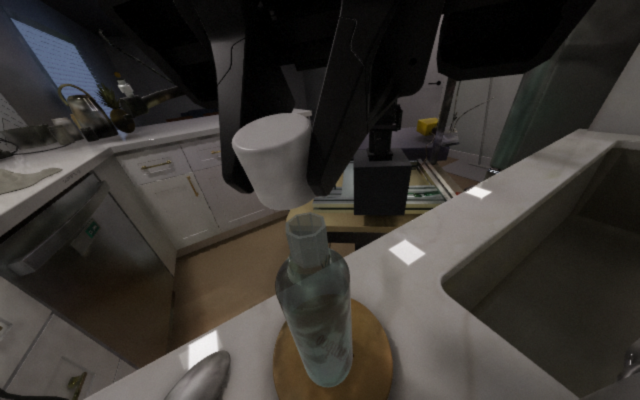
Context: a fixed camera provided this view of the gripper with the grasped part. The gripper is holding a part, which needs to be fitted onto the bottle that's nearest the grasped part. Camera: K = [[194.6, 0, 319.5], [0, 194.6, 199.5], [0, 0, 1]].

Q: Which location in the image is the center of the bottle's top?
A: [305, 224]
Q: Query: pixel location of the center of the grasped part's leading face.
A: [290, 186]
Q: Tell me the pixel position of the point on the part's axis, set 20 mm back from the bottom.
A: [271, 132]
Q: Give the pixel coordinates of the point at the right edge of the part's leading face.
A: [322, 177]
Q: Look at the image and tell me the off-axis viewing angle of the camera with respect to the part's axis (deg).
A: 52°
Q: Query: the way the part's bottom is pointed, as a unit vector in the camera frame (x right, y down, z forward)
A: [0.15, 0.69, 0.70]
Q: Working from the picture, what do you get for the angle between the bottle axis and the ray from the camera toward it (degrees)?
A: 52°
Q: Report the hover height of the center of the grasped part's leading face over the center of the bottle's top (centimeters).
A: 2.08 cm
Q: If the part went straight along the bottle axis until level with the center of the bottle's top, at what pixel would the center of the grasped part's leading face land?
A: [299, 231]
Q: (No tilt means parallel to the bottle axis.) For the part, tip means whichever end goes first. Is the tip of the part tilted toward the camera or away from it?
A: away
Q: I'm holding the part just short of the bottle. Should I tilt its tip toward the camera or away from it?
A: Toward the camera.
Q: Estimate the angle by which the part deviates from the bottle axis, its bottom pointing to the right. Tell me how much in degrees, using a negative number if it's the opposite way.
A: 6
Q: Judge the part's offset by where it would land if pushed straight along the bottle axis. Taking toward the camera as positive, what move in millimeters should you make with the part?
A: -3.9 mm
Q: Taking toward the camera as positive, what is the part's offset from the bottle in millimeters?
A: 3.9 mm
